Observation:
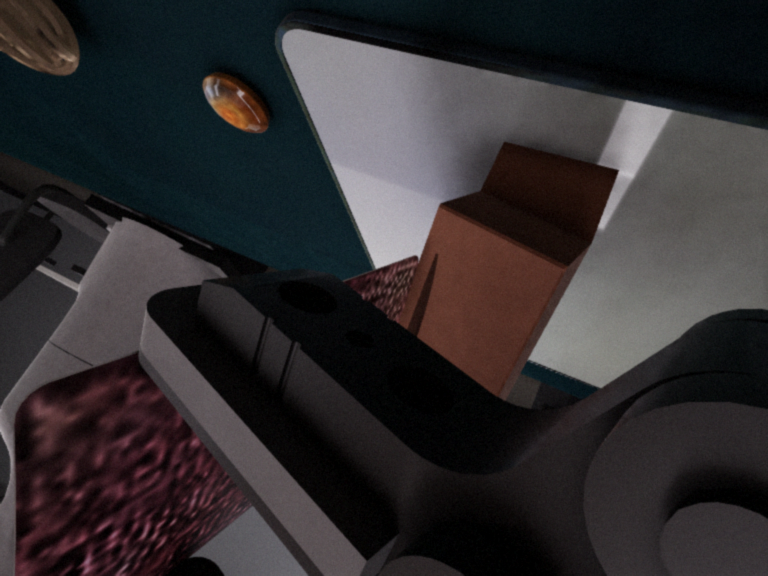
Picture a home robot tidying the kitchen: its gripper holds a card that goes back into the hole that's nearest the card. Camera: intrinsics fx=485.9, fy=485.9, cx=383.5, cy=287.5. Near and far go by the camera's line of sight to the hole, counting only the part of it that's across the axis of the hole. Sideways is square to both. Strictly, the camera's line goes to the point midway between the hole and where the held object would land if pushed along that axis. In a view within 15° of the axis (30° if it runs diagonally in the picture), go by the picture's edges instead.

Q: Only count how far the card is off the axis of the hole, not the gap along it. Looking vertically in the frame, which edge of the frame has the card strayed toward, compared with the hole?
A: The top edge

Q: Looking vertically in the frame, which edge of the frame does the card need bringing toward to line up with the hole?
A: The bottom edge

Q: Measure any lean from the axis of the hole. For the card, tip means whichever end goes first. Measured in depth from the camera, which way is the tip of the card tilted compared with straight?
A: Away from the camera

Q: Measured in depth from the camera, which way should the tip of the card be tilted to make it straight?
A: Toward the camera
